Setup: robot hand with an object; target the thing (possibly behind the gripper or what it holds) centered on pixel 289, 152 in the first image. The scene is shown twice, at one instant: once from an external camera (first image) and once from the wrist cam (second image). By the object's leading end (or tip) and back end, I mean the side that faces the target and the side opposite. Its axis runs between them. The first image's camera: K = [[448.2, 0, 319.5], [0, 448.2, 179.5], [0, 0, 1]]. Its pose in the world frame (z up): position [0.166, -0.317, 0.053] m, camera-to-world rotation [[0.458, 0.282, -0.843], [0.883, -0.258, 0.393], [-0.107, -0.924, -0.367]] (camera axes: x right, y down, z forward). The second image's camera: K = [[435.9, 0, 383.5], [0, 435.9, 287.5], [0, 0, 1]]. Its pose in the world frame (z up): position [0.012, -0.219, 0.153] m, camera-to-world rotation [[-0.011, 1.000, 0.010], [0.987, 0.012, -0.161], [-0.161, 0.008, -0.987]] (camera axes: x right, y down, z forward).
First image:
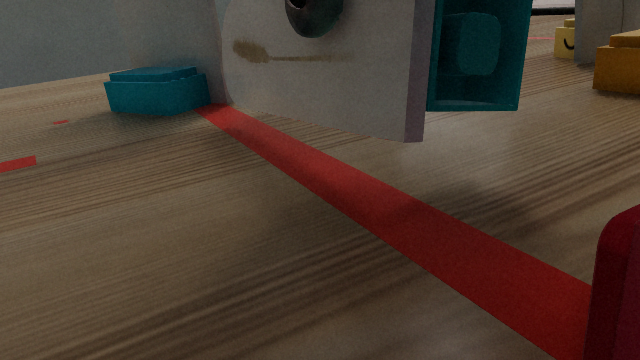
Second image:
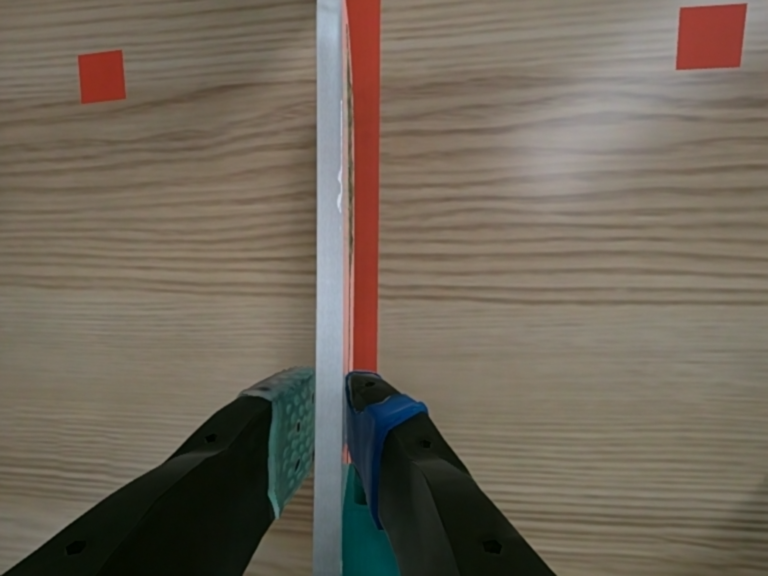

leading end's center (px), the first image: (286, 118)
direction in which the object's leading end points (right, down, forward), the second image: [-0.03, 0.05, 1.00]
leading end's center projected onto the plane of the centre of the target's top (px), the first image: (291, 152)
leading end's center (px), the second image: (344, 280)
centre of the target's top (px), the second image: (350, 281)
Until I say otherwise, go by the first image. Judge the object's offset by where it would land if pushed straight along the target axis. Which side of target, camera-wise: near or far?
Far.
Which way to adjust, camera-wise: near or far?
Near.
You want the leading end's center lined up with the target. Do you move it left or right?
left
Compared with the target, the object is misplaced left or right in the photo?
Right
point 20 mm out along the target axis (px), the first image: (282, 101)
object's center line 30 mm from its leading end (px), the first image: (288, 35)
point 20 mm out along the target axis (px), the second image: (335, 280)
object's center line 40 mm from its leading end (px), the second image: (334, 268)
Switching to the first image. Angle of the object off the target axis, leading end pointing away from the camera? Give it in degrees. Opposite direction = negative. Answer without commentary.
-7
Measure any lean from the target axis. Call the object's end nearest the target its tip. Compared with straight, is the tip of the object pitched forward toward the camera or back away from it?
The tip is pitched forward toward the camera.
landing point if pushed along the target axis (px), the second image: (353, 280)
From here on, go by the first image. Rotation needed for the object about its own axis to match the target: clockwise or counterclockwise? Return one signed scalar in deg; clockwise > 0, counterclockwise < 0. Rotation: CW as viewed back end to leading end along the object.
1
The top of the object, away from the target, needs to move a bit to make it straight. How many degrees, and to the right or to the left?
9° to the left
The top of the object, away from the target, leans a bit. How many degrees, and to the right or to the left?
9° to the right
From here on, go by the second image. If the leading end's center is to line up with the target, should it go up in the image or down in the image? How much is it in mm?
down, 0.3 mm
